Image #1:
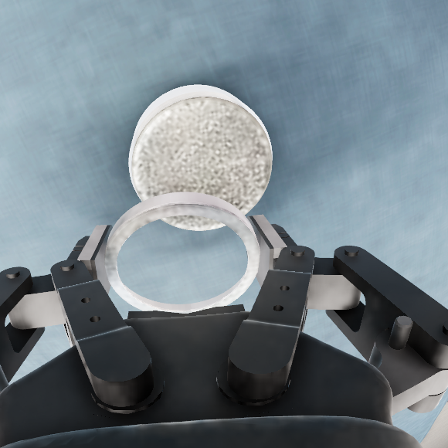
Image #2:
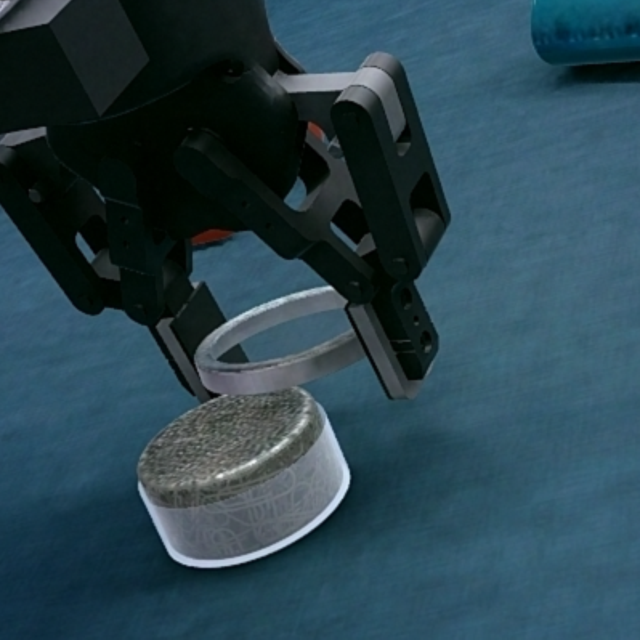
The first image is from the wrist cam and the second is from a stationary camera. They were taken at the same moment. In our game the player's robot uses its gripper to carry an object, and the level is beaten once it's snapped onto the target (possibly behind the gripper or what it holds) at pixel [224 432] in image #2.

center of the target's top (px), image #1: (203, 169)
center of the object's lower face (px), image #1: (182, 256)
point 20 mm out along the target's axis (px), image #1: (210, 191)
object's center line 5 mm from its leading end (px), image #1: (182, 264)
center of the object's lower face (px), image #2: (299, 348)
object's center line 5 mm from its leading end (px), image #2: (294, 334)
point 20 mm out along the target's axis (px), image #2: (198, 375)
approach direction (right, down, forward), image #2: [0.32, 0.86, 0.39]
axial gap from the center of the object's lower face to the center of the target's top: 6.6 mm
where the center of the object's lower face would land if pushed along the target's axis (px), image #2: (307, 367)
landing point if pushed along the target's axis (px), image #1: (181, 247)
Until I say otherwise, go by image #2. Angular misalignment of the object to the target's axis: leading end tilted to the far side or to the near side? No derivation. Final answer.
near side
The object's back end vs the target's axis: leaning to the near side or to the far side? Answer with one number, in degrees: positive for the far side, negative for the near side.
+4
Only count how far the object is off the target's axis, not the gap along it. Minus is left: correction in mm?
-30.5 mm
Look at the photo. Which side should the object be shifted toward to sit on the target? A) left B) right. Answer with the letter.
A
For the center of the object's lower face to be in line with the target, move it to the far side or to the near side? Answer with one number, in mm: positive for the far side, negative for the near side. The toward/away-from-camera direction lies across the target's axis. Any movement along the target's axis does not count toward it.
-20.3
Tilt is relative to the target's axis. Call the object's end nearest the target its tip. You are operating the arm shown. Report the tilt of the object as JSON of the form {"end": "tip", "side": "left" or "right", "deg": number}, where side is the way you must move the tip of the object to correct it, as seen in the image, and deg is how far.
{"end": "tip", "side": "right", "deg": 4}
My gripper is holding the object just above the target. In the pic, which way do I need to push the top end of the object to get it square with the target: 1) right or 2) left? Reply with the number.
2
